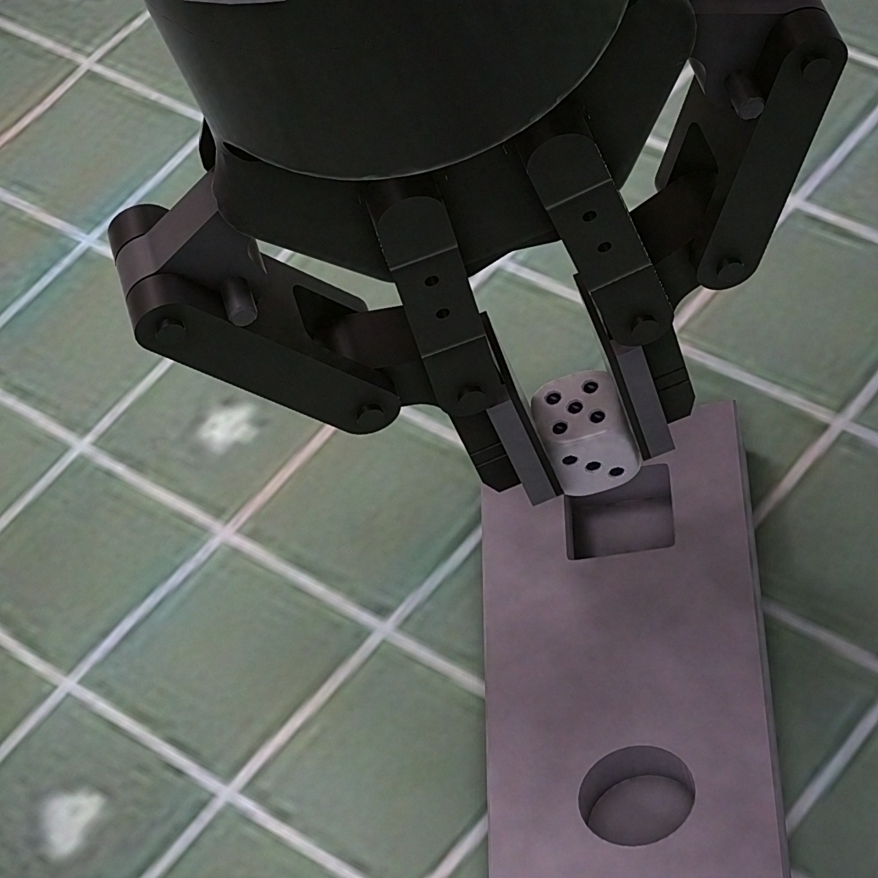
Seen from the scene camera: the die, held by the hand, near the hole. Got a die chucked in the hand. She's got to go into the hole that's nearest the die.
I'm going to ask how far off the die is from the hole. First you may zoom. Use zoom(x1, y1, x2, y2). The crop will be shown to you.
zoom(430, 350, 780, 700)
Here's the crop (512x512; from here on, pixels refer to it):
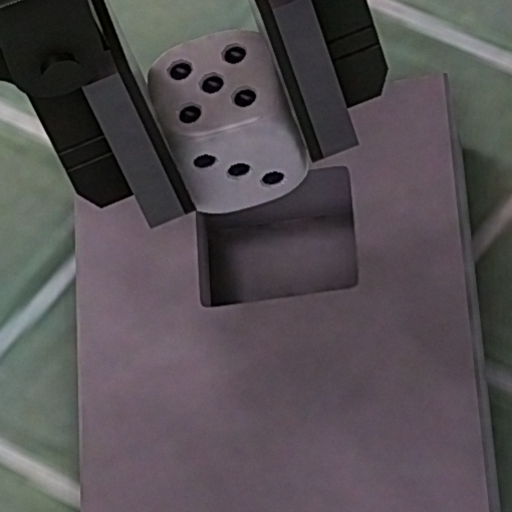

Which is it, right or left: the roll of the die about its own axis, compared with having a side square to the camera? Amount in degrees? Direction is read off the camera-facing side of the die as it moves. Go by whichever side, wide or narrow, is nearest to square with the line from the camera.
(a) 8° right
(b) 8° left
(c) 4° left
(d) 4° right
b

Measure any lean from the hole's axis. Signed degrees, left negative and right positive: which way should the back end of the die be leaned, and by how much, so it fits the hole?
+5°

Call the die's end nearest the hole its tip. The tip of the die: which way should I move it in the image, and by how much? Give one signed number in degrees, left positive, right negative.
5°

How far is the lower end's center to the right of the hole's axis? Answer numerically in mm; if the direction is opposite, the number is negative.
-1.5

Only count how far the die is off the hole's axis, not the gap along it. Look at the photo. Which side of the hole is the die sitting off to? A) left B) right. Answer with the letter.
A

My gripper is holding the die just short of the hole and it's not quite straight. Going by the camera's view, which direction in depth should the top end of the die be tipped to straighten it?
Away from the camera

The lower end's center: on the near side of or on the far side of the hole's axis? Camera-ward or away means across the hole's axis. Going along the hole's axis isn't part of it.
Near side

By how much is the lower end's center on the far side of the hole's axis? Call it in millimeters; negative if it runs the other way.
-4.1

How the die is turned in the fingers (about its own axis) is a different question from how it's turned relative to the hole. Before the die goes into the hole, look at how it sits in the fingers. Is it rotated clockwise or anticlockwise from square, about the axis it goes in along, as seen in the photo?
It's rotated clockwise from square.

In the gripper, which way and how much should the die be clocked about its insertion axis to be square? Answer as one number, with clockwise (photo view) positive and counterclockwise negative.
-7°

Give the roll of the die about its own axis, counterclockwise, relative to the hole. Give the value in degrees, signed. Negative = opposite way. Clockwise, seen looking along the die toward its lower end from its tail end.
7

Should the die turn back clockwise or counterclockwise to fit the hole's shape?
clockwise
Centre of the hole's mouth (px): [275, 235]
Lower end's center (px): [243, 159]
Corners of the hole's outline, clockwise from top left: [194, 186], [349, 164], [359, 287], [200, 309]
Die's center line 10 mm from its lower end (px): [225, 116]
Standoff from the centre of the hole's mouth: 22.3 mm
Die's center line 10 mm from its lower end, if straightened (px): [231, 112]
